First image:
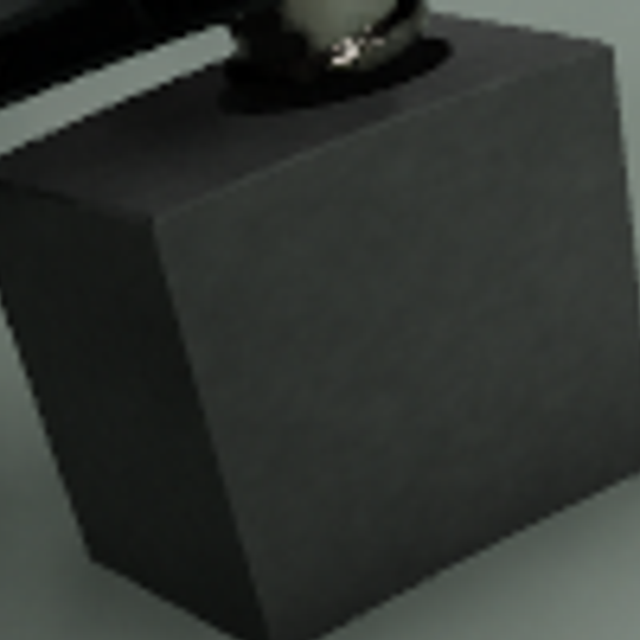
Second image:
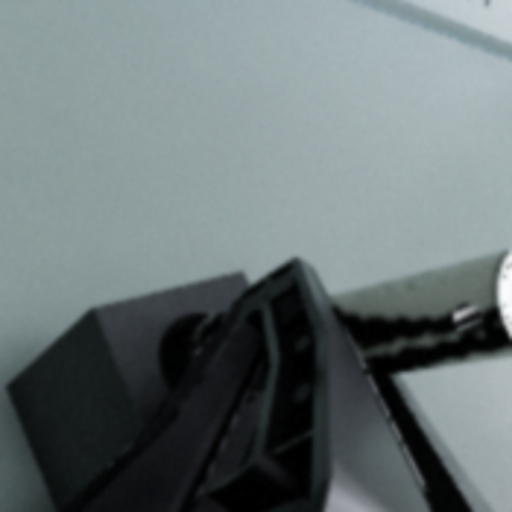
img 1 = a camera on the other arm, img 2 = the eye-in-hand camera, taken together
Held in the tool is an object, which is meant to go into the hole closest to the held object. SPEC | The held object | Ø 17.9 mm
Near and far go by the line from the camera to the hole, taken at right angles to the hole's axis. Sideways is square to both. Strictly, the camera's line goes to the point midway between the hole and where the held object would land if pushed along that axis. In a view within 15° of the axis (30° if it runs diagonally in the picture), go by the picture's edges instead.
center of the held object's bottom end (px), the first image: (332, 52)
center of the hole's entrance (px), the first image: (333, 72)
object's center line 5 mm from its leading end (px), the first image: (312, 9)
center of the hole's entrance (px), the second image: (207, 363)
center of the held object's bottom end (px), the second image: (225, 360)
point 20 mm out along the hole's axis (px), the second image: (268, 326)
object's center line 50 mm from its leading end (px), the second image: (442, 317)
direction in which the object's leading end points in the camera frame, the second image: [-0.62, 0.10, 0.78]
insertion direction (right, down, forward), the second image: [-0.54, 0.30, 0.78]
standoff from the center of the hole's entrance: 2.8 mm
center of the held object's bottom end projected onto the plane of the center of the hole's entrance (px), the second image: (217, 365)
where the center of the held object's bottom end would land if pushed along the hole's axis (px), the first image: (337, 78)

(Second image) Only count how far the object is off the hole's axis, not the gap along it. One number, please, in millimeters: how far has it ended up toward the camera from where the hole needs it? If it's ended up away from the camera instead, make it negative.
-1.9 mm

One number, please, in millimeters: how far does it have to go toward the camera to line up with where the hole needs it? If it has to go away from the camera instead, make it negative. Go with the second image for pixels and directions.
+1.9 mm

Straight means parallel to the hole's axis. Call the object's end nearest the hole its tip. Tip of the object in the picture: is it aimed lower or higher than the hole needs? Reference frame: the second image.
higher

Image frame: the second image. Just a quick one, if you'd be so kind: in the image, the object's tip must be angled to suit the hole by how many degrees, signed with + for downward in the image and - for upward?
+12°

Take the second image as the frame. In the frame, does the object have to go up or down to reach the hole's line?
It has to go up in the frame.

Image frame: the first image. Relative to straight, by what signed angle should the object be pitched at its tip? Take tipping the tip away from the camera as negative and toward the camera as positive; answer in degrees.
+7°

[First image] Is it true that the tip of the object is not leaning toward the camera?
Yes
